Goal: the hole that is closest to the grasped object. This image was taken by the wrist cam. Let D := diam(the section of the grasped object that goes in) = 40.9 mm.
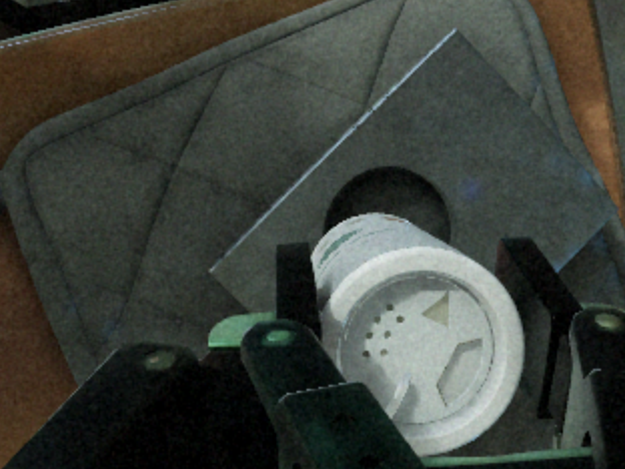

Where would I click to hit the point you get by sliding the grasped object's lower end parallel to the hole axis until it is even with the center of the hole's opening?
[366, 268]
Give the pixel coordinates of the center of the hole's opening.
[391, 234]
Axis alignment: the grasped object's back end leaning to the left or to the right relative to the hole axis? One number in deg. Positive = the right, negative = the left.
0
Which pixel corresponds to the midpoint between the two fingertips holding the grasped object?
[402, 285]
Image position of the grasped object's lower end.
[375, 282]
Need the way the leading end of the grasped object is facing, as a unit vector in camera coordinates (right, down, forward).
[0.01, -0.17, 0.99]
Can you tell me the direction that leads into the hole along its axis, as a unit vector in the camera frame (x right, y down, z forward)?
[0.01, -0.15, 0.99]
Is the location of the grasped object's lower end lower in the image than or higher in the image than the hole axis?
lower
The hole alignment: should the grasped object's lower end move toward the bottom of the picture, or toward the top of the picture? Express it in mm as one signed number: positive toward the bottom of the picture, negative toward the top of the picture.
-11.4
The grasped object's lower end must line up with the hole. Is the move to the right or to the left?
right
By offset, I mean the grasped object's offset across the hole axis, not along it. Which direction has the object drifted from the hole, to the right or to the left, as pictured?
It has drifted to the left.
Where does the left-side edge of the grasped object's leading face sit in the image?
[306, 282]
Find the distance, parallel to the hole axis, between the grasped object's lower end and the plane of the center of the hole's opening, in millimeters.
Hard to tell from nearly end-on: about 25 to 53 mm. A look from the side would settle it.
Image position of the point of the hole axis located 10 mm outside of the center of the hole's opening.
[395, 237]
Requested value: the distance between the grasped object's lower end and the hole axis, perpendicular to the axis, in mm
14.0
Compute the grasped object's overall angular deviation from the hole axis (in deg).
1
